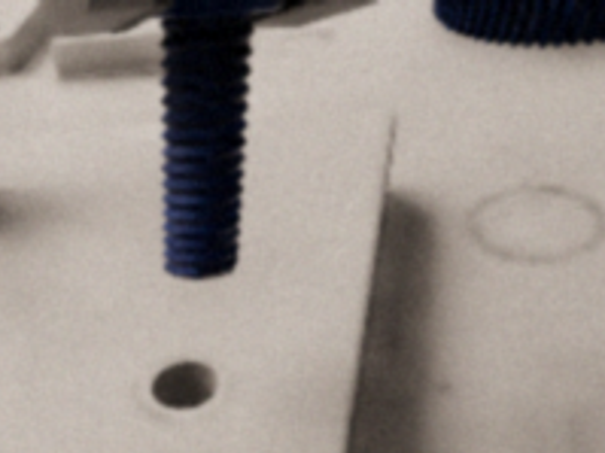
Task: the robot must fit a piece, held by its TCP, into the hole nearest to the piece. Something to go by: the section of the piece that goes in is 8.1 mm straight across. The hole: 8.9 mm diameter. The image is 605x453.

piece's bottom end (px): (200, 267)
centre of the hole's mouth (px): (185, 384)
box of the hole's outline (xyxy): [152, 361, 218, 408]
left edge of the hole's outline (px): (152, 389)
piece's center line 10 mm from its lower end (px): (203, 156)
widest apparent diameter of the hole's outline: 67 px
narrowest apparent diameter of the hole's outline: 45 px
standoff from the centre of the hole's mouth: 0.0164 m
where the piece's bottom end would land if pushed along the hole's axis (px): (210, 385)
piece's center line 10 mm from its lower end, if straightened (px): (191, 166)
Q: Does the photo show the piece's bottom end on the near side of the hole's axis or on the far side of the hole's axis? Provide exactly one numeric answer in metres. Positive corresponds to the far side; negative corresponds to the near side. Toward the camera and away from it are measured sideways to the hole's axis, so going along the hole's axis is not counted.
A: -0.0009
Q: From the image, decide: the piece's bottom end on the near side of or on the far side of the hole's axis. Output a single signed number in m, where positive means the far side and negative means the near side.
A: -0.0009
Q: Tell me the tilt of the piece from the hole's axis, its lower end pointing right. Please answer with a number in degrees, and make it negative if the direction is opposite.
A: -7
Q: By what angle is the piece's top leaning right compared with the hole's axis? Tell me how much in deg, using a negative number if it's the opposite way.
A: 7
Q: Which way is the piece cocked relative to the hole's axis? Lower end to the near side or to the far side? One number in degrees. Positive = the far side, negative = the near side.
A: -13
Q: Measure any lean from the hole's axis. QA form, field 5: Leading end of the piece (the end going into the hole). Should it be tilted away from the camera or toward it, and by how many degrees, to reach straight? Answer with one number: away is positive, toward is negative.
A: 13°
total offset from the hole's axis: 0.0034 m
